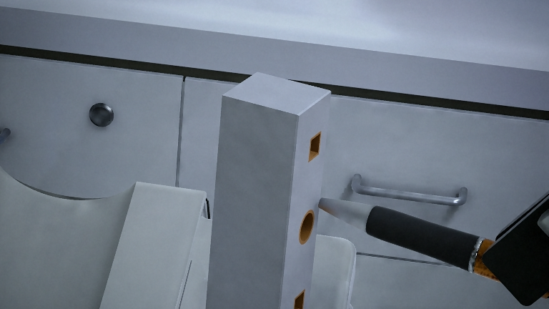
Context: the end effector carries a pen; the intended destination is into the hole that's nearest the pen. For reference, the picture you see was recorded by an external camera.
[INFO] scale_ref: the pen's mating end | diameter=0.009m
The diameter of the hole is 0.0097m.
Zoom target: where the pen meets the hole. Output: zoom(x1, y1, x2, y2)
zoom(290, 110, 420, 240)
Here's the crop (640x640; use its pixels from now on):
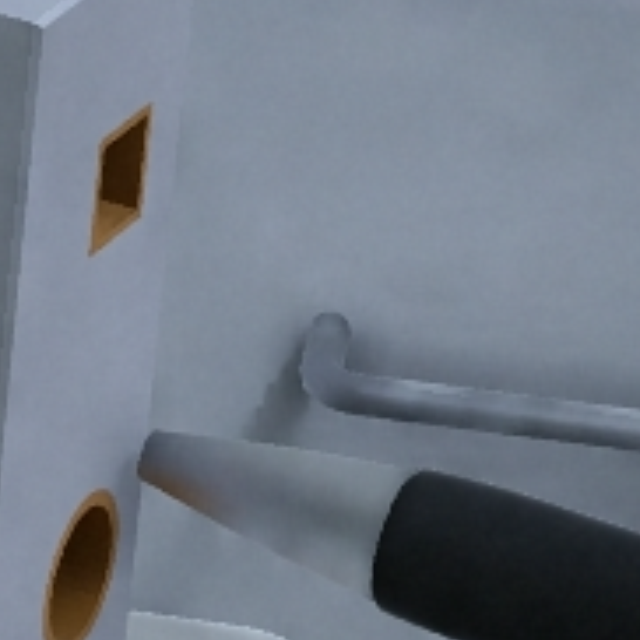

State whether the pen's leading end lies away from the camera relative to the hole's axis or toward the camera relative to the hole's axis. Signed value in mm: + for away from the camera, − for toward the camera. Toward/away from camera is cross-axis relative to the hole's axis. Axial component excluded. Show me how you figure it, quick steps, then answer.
Leading end at [147, 454], hole at [80, 575]
Gap along the axis ≈ 1.4 mm
Pushed straight in, it lands at [128, 448]
Its miss has a component of 11.6 px away from the camera
Scale that way ≈ 5.07 px/mm
Offset = 11.6 / 5.07 = 2.3 mm
So: 2.3
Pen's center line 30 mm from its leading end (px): [562, 592]
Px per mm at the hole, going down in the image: 15.0
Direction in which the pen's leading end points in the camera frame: [-0.90, -0.30, 0.31]
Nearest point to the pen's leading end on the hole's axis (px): [100, 580]
